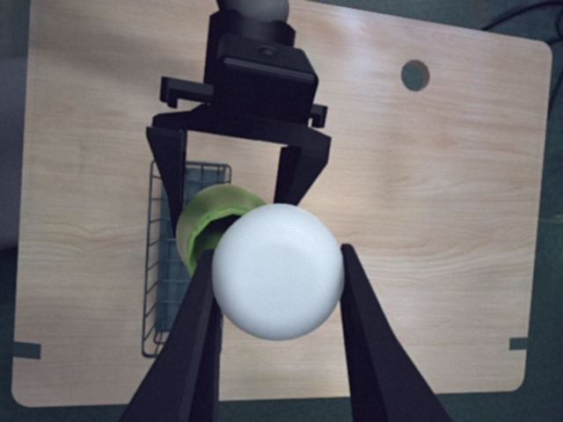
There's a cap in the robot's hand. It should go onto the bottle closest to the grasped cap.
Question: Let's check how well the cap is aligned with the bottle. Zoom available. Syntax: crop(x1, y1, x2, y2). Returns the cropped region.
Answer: crop(100, 90, 420, 410)
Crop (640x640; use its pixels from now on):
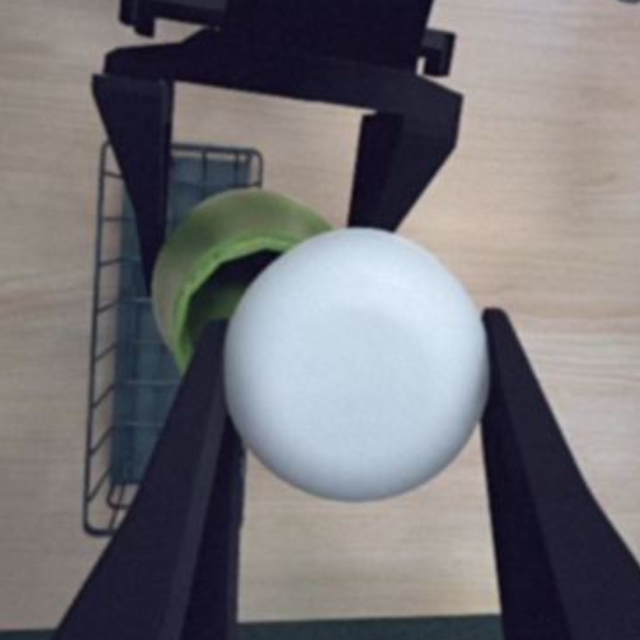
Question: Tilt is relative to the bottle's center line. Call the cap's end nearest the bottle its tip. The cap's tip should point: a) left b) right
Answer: a
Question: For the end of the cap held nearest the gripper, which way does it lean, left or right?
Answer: left
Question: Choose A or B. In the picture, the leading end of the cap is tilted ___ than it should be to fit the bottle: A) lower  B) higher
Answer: B
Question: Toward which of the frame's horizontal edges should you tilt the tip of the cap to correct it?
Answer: Toward the bottom edge
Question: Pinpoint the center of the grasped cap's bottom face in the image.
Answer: (357, 342)
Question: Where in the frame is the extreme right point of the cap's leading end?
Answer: (472, 343)
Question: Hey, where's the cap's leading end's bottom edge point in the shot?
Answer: (357, 454)
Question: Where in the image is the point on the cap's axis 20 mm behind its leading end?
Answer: (357, 369)
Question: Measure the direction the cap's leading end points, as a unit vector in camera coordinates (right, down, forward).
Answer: [-0.01, -0.08, 1.00]
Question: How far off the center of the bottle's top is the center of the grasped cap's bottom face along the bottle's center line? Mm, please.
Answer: Hard to tell when looking along the axis: roughly 0 to 12 mm. A look from the side would settle it.
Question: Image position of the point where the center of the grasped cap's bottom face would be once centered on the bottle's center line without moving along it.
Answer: (272, 345)
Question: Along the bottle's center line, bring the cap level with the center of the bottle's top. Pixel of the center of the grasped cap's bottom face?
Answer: (349, 335)
